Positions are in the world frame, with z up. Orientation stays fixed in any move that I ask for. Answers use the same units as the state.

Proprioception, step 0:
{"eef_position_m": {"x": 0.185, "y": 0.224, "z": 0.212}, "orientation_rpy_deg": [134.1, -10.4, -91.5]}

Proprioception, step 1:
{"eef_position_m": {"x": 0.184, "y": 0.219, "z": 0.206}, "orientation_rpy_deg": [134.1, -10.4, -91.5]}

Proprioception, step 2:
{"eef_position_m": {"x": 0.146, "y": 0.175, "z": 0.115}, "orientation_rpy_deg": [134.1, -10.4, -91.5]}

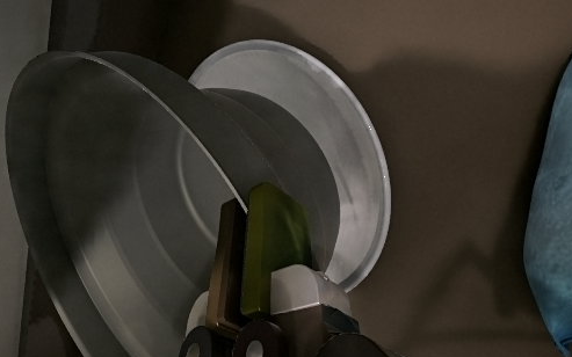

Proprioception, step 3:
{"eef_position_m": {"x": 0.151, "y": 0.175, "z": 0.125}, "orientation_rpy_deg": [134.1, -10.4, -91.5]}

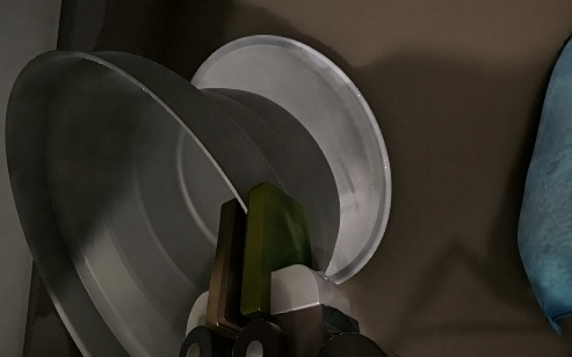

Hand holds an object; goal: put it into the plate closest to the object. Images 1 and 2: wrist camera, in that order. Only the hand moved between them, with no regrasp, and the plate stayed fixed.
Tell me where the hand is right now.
{"x": 0.151, "y": 0.175, "z": 0.125}
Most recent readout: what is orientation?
[134.1, -10.4, -91.5]
